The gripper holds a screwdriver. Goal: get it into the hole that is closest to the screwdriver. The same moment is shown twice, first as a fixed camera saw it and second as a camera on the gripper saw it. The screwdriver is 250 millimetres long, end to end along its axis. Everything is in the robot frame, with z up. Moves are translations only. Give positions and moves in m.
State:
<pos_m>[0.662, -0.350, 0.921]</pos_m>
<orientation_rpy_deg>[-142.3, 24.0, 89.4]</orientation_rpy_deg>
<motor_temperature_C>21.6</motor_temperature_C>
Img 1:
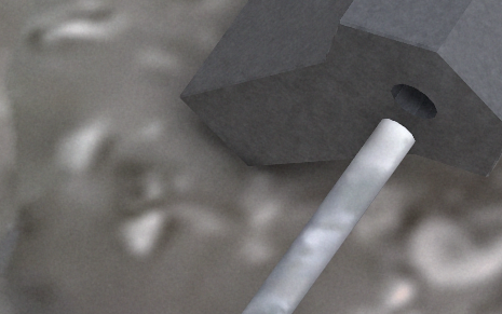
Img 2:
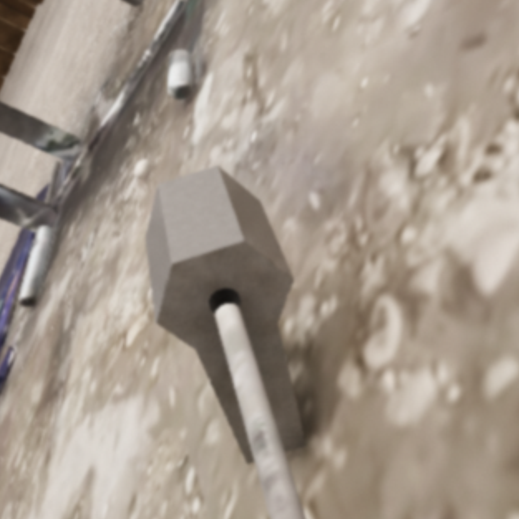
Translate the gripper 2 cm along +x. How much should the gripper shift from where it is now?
[0.020, 0.000, 0.000]

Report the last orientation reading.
[-142.3, 24.0, 89.4]
